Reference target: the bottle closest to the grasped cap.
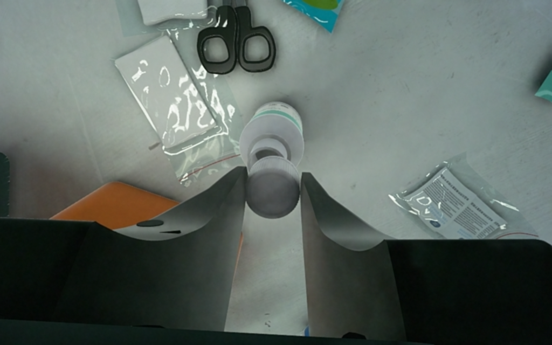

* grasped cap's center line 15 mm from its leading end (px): [272, 190]
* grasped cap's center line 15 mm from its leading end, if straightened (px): [271, 192]
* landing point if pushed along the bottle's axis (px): [275, 172]
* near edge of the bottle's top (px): [270, 147]
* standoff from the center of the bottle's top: 12.4 mm
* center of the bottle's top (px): [266, 165]

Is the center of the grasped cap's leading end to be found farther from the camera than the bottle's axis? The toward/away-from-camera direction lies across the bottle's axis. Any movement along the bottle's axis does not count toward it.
yes
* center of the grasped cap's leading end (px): [273, 180]

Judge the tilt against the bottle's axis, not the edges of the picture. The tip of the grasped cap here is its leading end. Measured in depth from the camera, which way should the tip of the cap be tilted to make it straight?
Toward the camera
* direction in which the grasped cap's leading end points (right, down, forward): [0.04, -0.32, 0.95]
